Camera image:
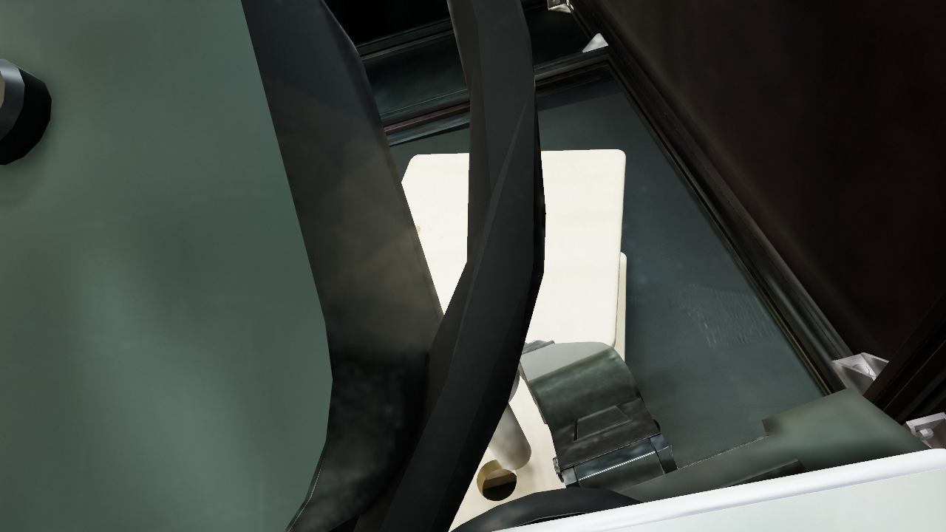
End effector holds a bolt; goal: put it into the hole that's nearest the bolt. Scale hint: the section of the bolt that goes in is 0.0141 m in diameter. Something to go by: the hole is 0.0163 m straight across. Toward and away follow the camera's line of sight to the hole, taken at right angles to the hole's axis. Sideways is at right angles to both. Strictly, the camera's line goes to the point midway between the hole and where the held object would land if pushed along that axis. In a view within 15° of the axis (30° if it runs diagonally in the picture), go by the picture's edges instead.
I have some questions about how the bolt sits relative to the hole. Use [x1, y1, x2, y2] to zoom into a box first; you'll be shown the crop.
[420, 370, 580, 530]
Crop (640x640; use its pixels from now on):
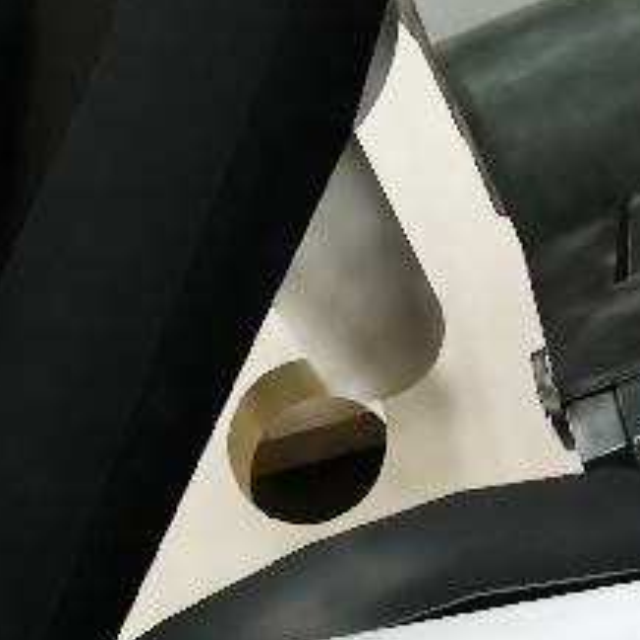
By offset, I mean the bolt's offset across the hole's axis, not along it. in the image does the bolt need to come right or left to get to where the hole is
left
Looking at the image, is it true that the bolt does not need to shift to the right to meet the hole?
Yes
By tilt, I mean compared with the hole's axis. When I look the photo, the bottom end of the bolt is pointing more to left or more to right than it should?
right
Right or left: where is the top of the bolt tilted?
left
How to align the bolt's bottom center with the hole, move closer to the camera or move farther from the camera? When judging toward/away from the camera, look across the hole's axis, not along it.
closer
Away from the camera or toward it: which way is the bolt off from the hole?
away
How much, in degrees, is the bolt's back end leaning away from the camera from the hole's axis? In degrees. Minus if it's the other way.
14.1
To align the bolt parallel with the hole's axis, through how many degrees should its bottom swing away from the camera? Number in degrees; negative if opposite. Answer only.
14.1
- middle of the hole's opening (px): (306, 439)
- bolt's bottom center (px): (379, 337)
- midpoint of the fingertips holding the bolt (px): (199, 8)
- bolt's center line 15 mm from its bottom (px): (330, 253)
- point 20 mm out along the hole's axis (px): (269, 371)
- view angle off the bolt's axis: 35.5 degrees
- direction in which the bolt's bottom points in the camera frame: [0.36, 0.73, 0.59]
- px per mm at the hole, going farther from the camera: 9.9
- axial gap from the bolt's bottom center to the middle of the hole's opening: 11.0 mm
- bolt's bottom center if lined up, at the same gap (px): (287, 403)
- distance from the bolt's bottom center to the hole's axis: 11.0 mm
